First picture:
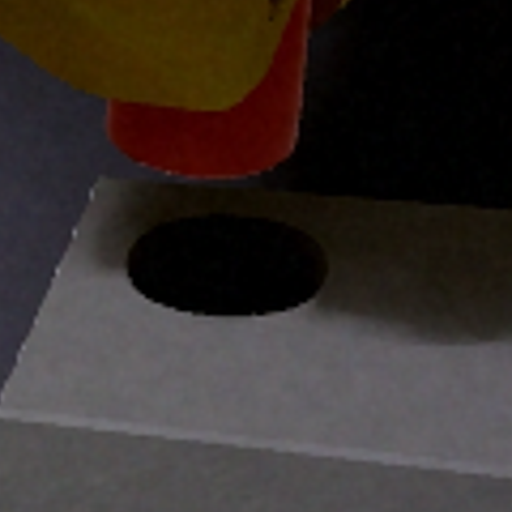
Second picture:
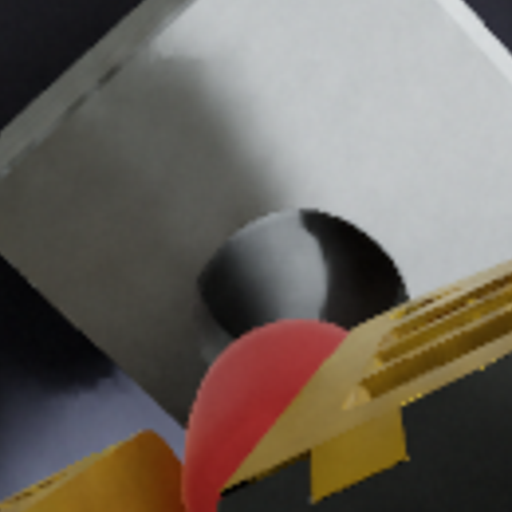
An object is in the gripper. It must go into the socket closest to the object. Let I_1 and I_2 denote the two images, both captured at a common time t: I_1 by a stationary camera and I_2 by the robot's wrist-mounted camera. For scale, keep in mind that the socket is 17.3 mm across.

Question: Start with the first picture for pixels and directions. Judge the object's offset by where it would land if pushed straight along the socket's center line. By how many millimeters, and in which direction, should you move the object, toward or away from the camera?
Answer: 3 mm toward the camera

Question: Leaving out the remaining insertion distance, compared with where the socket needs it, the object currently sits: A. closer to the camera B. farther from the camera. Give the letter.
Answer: B

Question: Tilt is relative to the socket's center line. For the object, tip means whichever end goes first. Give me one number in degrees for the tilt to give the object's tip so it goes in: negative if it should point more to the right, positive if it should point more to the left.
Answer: -4°

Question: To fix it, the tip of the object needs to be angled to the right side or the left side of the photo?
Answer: It needs to be angled to the right side.

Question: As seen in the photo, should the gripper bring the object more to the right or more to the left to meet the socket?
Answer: It should bring it more to the right.

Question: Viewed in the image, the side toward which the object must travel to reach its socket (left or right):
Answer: Right

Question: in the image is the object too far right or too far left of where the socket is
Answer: too far left
